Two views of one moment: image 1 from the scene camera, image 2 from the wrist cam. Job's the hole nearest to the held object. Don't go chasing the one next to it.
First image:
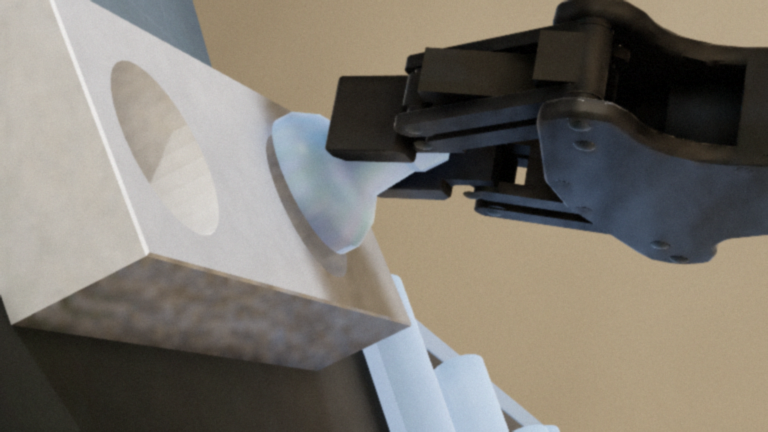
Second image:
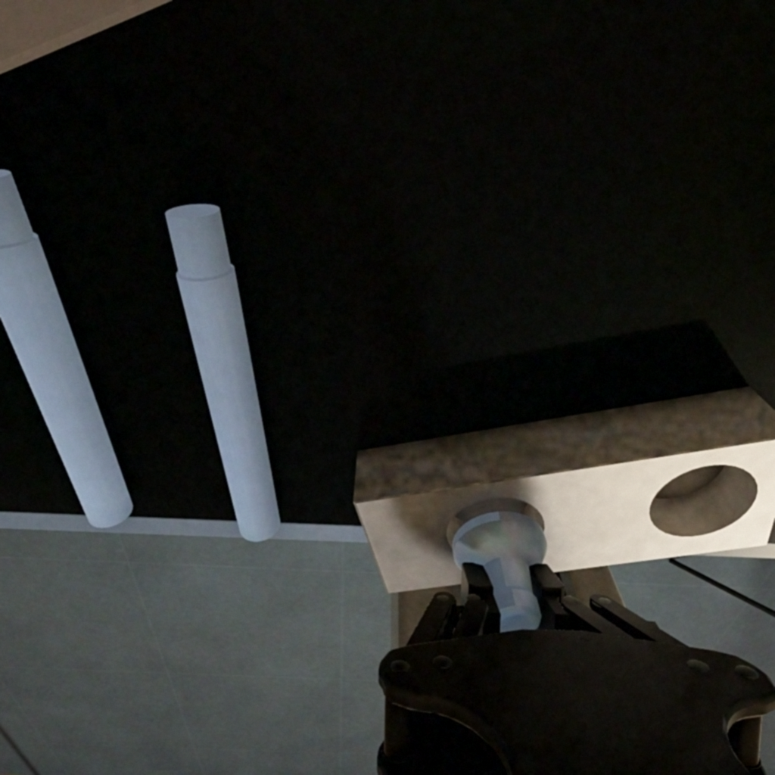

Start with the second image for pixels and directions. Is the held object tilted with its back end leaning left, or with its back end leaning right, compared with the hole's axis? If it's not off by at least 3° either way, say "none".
none
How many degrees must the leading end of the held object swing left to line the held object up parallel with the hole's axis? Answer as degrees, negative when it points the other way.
0
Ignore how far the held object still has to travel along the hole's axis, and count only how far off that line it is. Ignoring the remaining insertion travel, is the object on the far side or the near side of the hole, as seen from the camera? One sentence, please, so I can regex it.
It is on the far side.
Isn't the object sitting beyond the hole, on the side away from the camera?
Yes
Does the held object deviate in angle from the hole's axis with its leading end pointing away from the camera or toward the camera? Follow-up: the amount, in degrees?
0°
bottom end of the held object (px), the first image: (310, 186)
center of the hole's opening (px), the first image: (307, 205)
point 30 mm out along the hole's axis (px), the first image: (419, 149)
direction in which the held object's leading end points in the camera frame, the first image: [-0.87, 0.43, 0.23]
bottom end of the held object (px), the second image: (498, 543)
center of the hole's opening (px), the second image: (495, 531)
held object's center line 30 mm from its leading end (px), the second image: (513, 615)
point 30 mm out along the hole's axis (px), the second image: (510, 602)
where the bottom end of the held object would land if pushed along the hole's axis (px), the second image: (497, 537)
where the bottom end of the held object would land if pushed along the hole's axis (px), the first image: (301, 191)
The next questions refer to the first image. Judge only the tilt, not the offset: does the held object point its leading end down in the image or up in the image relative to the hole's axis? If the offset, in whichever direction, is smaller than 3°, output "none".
none
